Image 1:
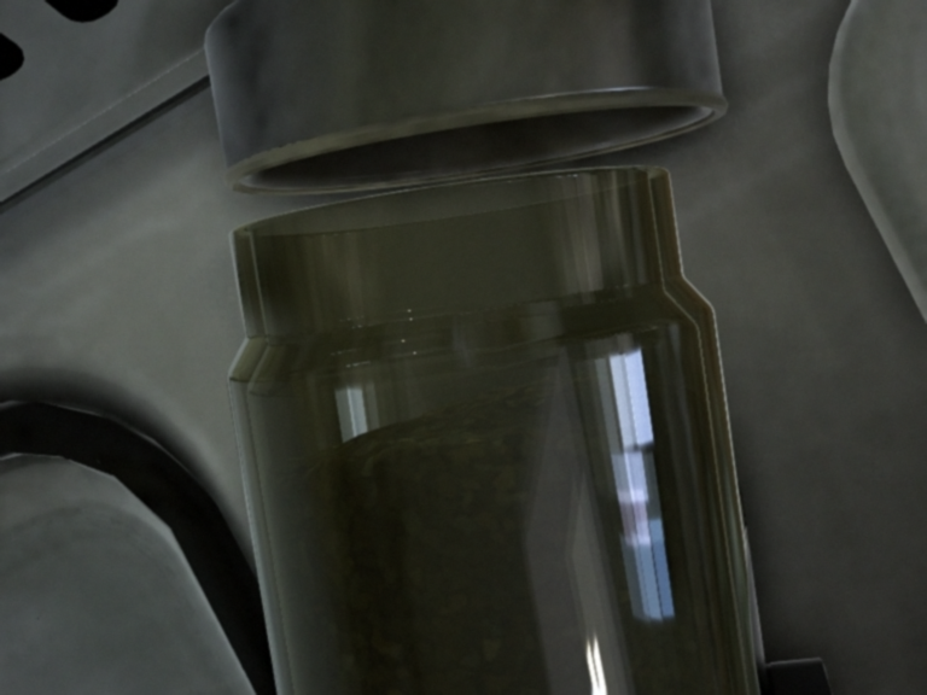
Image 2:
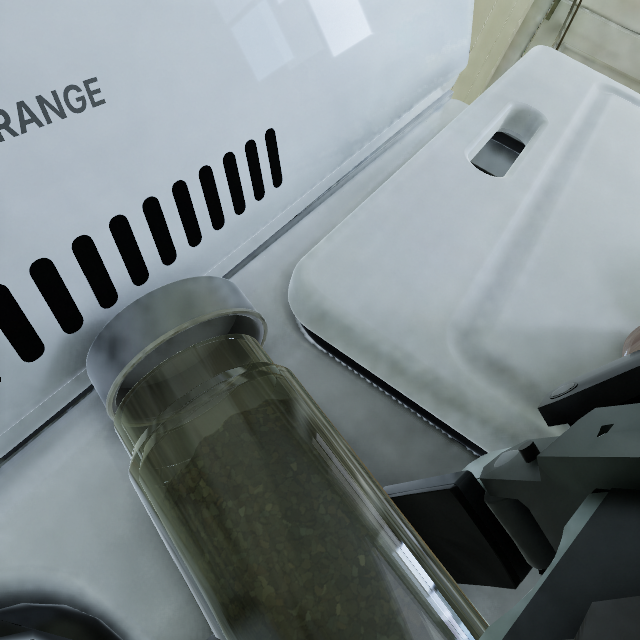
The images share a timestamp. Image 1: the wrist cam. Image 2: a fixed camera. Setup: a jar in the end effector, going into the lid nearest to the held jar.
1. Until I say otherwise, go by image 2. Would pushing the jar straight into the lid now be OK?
Not yet. Move the jar 2.6 mm to the right and 1.3 mm away from the viewer. Then guide it straight in.
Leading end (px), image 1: (448, 202)
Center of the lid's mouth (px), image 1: (472, 153)
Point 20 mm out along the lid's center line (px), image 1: (505, 367)
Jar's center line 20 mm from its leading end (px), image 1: (480, 415)
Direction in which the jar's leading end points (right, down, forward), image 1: [-0.15, -0.99, -0.06]
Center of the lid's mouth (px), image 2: (194, 371)
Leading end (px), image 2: (192, 387)
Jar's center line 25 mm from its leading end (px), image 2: (245, 467)
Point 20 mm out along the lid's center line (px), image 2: (235, 432)
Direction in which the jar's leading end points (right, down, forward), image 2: [-0.60, -0.70, 0.38]
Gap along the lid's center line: 4.1 mm
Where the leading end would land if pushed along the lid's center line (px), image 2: (184, 375)
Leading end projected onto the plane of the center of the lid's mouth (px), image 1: (441, 158)

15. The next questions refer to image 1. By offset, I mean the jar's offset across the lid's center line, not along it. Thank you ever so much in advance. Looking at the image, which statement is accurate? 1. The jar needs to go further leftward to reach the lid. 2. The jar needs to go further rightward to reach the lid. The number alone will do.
2

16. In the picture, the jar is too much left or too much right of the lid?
Too much left
